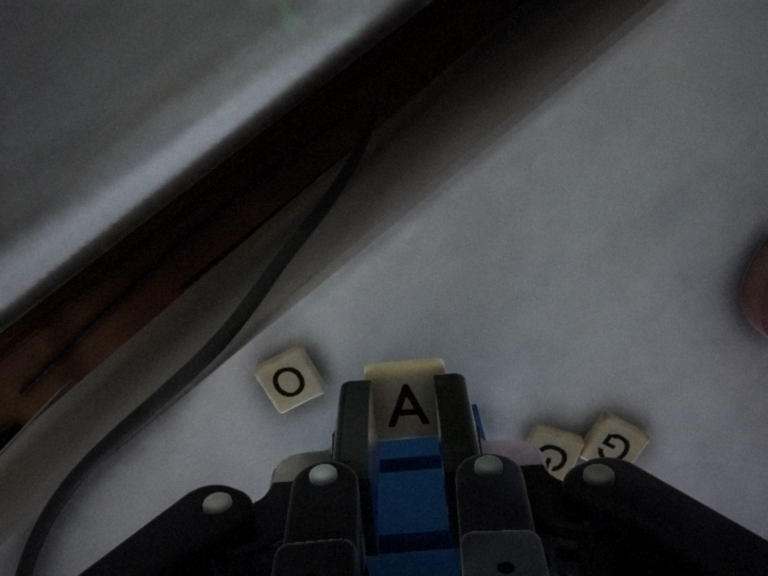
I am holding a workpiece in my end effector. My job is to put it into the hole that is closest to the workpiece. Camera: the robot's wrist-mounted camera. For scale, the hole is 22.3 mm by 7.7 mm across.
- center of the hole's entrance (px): (419, 541)
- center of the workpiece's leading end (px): (410, 435)
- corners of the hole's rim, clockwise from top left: (377, 535), (460, 528), (463, 547), (377, 554)
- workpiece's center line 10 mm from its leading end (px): (406, 398)
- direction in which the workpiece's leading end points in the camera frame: [0.09, 0.95, 0.31]
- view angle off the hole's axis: 53 deg
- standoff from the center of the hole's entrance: 33.6 mm
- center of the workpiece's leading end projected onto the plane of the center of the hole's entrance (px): (421, 550)
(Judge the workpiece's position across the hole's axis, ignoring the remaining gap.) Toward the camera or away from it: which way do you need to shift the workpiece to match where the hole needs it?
Away
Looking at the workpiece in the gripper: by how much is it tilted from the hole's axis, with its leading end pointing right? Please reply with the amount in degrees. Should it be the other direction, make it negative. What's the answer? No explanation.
0
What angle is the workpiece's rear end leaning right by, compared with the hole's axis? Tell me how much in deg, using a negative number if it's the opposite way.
0
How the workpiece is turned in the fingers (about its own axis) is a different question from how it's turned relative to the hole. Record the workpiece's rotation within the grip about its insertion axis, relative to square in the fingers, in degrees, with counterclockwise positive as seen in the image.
+2°
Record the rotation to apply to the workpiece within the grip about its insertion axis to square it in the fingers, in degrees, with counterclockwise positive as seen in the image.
-2°
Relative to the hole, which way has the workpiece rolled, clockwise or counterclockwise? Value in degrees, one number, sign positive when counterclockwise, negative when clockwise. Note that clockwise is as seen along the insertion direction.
1
